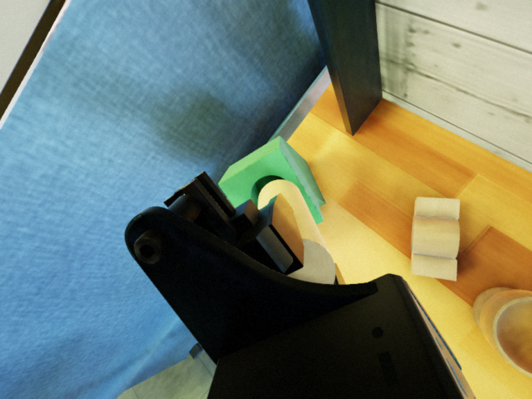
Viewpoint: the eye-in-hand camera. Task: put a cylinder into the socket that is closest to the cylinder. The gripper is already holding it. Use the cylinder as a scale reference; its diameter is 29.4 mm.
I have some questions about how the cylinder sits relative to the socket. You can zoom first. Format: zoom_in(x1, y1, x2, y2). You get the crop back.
zoom_in(230, 140, 350, 260)
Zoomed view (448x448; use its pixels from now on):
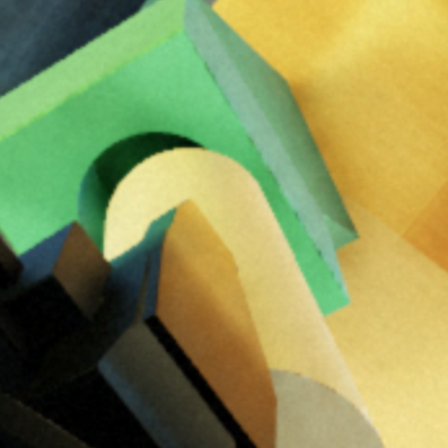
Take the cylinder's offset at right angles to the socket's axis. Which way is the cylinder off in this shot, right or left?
It's off to the right.
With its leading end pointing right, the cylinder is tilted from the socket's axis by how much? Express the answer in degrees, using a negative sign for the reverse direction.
-3.5
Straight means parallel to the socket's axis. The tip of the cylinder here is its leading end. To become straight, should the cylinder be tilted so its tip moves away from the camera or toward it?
It should be tilted so its tip moves toward the camera.
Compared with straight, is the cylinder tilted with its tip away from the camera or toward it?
It's tilted with its tip away from the camera.
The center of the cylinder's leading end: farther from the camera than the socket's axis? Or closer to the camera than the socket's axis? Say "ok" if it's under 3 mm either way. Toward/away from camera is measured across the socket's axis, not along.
ok
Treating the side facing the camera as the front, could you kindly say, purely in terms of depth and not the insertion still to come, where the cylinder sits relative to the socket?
In front of it
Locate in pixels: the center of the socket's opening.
(157, 208)
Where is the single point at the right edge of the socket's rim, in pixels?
(237, 213)
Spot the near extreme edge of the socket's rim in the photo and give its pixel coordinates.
(161, 132)
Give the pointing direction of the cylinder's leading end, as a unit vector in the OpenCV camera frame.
[-0.01, -0.29, 0.96]
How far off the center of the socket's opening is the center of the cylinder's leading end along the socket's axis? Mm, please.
11.9 mm
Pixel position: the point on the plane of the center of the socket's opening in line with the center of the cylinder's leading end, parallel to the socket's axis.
(188, 204)
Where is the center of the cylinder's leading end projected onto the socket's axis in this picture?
(154, 232)
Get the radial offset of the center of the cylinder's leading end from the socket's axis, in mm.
6.0
